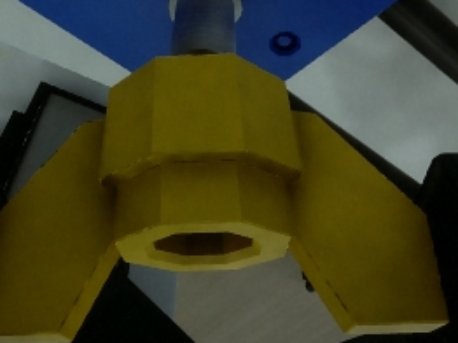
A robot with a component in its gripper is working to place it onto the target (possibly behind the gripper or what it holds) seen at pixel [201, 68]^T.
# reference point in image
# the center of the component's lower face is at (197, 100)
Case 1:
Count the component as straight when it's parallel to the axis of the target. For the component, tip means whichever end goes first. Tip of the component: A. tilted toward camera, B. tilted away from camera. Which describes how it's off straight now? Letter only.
A

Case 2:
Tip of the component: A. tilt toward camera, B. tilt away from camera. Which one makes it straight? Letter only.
B

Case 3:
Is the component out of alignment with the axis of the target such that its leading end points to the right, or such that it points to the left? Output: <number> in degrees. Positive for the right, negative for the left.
-5

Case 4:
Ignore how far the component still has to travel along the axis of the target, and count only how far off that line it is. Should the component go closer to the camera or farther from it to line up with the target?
Farther

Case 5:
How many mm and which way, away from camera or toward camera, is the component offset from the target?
2.9 mm toward the camera.

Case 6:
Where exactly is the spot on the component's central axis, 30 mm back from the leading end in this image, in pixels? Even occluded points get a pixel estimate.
(204, 271)

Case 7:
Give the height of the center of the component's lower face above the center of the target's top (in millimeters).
12.4 mm

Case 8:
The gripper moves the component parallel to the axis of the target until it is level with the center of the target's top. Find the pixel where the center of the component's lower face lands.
(200, 59)
